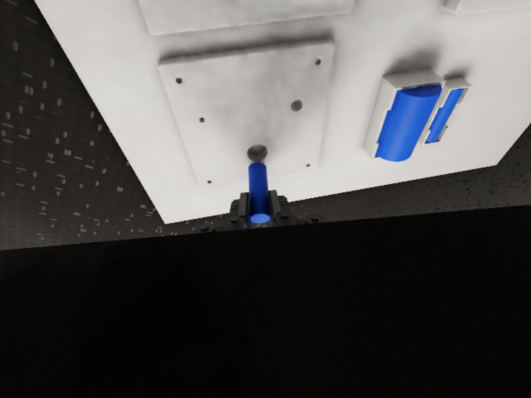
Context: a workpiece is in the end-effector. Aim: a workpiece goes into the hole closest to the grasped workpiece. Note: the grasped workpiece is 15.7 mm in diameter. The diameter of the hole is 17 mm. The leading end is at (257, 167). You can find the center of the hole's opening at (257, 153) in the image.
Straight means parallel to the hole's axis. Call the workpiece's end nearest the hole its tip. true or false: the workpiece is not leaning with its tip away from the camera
true
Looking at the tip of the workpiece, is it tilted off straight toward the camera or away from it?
Toward
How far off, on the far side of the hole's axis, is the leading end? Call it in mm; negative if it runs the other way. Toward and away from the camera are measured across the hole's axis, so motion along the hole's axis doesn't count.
11
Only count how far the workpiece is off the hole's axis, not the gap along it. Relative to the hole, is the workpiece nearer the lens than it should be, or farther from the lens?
Farther
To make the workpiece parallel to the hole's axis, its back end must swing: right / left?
right
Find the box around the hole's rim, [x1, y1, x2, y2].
[247, 144, 267, 161]
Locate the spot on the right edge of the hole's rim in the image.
(267, 150)
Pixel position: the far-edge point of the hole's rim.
(259, 160)
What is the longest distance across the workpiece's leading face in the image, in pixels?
18
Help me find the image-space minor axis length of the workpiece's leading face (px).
12
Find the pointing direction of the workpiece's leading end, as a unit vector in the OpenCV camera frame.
[-0.06, -0.84, 0.54]
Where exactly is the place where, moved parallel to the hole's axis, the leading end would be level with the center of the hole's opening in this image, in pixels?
(256, 163)
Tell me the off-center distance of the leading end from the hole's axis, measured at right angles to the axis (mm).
11
